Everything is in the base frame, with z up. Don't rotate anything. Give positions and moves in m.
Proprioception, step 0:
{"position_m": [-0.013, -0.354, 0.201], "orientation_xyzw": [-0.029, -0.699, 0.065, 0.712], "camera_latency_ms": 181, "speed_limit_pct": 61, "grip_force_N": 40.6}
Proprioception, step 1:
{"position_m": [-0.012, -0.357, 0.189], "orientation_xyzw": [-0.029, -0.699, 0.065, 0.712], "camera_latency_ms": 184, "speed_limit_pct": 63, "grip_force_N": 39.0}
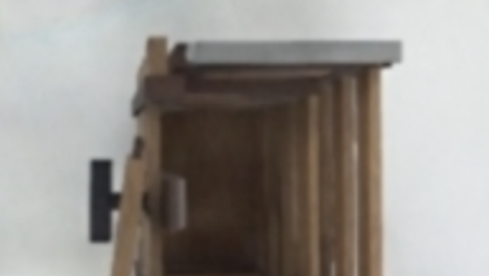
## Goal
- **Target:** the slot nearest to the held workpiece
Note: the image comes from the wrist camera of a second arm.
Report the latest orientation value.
[-0.029, -0.699, 0.065, 0.712]
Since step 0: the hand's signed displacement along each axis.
[0.001, -0.003, -0.012]
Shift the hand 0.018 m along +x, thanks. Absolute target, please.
[0.006, -0.357, 0.189]
